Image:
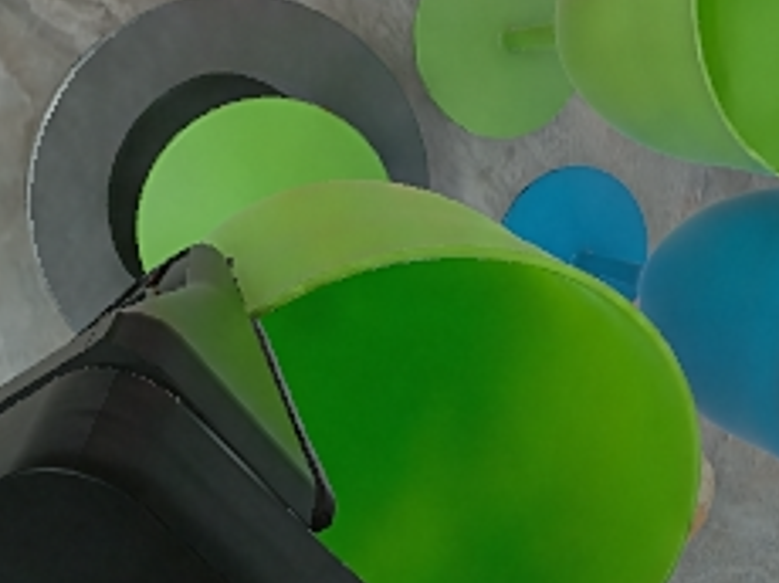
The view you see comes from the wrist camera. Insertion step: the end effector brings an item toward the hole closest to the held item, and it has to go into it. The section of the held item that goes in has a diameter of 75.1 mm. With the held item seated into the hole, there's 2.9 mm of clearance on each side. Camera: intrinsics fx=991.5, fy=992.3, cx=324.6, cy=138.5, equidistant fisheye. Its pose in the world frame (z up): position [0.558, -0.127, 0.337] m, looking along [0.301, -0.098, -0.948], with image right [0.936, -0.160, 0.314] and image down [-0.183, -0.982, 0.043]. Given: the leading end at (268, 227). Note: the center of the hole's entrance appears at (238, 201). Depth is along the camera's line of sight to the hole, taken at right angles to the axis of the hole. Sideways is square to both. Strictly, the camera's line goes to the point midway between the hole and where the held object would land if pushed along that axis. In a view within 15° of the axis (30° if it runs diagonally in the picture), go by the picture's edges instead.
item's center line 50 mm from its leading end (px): (294, 280)
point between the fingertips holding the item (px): (352, 460)
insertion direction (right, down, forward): [-0.31, -0.04, 0.95]
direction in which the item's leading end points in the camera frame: [-0.18, -0.17, 0.97]
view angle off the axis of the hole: 15°
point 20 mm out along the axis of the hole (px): (254, 208)
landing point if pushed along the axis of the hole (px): (249, 217)
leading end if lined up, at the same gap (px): (256, 209)
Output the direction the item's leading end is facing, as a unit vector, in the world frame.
[0.15, 0.10, -0.98]
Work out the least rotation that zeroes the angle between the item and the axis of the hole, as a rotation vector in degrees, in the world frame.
[-6, 9, 0]
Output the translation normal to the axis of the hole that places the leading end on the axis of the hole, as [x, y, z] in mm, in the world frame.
[-2.6, 5.7, 0.0]
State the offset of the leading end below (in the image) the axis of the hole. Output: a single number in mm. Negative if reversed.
3.0
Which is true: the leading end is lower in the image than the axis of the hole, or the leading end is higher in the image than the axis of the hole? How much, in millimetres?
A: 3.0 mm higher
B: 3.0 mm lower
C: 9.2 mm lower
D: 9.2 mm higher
B
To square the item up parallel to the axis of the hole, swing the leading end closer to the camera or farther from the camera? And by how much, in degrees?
closer, 4°
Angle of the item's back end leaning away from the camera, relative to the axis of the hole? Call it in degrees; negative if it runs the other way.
-4
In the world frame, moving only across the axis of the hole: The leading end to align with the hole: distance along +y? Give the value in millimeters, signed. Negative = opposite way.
5.7
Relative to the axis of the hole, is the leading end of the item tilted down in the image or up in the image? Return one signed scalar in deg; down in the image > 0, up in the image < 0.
-10
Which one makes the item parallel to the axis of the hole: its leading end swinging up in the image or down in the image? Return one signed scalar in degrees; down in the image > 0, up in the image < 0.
10
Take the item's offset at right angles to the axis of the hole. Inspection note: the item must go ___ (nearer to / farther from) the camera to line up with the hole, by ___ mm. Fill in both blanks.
Nearer to, 5.5 mm
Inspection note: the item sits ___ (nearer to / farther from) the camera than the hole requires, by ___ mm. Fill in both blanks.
Farther from, 5.5 mm
